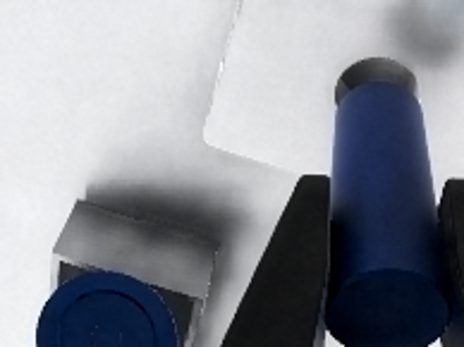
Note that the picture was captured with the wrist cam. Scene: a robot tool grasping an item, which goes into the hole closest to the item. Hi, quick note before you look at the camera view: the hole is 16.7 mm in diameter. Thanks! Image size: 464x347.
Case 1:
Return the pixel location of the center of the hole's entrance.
(377, 95)
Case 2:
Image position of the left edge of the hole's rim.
(335, 97)
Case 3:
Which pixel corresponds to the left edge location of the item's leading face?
(334, 121)
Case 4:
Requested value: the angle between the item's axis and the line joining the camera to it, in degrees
30.2°
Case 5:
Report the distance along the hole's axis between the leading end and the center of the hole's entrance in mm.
12.5 mm
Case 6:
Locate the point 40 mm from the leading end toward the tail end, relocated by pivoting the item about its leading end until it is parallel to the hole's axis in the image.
(386, 274)
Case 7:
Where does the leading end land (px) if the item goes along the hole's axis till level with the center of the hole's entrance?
(377, 86)
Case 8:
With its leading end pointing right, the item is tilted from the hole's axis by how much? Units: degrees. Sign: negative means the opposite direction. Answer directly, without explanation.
0.2
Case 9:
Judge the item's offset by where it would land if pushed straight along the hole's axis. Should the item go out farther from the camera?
Yes
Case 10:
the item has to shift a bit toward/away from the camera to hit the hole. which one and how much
away, 2.1 mm
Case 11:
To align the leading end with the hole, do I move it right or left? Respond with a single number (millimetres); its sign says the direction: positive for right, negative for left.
-0.1
